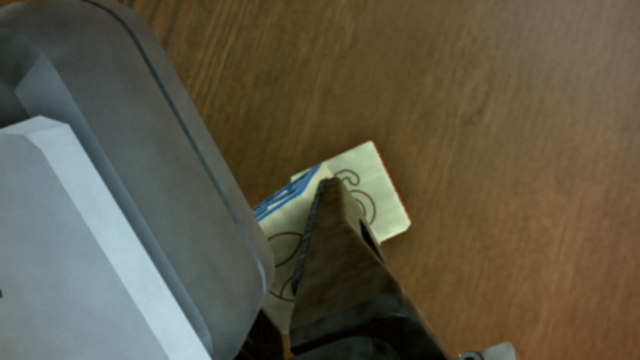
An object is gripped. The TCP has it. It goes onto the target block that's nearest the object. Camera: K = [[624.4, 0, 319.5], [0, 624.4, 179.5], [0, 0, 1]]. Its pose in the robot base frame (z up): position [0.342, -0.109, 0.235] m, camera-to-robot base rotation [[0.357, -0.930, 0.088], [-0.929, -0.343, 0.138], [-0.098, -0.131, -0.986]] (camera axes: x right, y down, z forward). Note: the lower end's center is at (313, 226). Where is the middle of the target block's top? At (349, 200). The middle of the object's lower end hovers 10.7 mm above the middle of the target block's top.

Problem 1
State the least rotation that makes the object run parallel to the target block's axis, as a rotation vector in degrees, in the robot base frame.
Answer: [-4, 24, 0]
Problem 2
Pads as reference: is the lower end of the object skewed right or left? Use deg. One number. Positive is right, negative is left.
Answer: 0
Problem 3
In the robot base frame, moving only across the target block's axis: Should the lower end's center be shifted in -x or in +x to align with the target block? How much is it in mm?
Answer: 12.1 mm +x
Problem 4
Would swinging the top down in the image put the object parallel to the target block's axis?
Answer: No
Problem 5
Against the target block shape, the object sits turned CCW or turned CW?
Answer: CCW
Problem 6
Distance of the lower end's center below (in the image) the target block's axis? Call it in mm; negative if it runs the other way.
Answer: 9.0
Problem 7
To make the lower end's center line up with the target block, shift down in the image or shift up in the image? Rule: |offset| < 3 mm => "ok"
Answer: Up
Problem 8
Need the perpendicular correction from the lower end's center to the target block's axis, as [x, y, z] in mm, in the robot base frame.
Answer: [12.1, -6.5, 0.0]
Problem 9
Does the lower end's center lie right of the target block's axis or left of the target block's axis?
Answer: Left
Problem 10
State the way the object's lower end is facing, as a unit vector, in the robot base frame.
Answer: [0.40, 0.07, -0.91]
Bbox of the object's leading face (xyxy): [245, 159, 382, 289]
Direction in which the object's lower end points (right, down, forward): [0.17, -0.28, 0.95]
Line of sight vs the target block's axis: 6°
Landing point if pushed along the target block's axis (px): (316, 228)
